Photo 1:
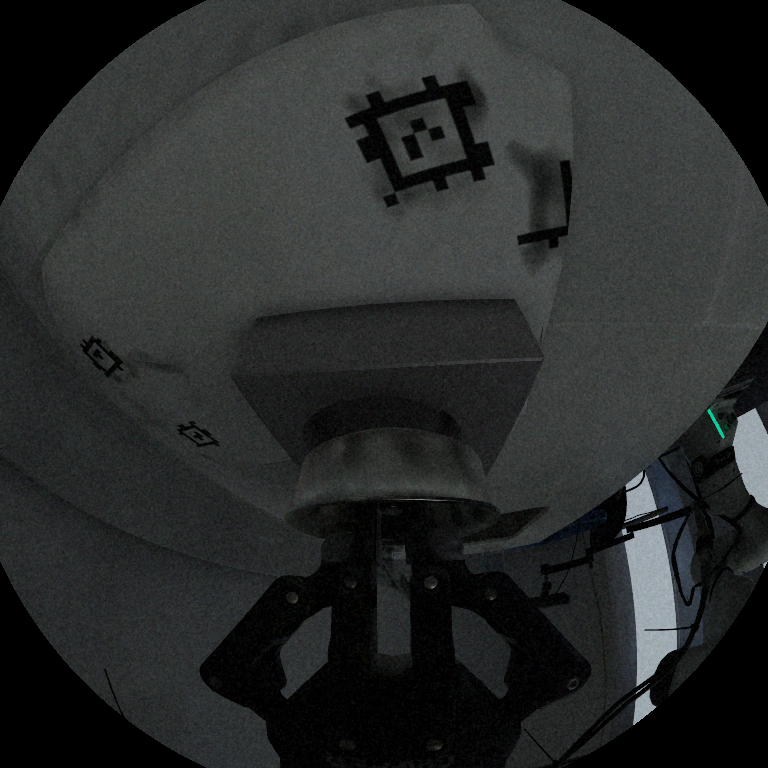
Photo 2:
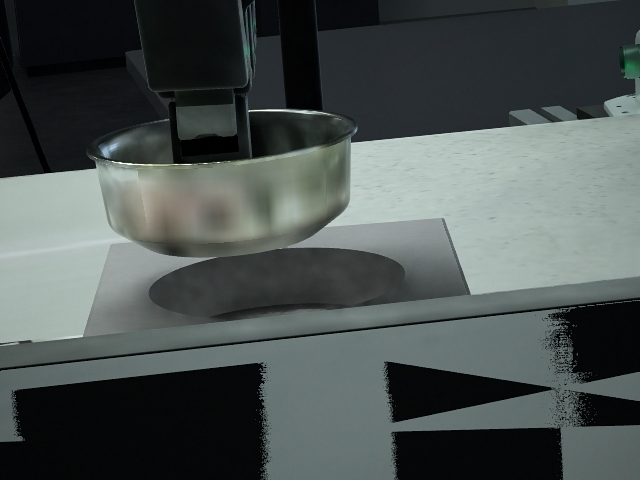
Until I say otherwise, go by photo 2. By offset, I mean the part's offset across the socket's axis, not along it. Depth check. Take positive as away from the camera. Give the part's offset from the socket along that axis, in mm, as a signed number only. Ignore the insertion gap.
+5.7

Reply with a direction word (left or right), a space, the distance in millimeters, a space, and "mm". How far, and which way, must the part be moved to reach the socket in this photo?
right 12.1 mm
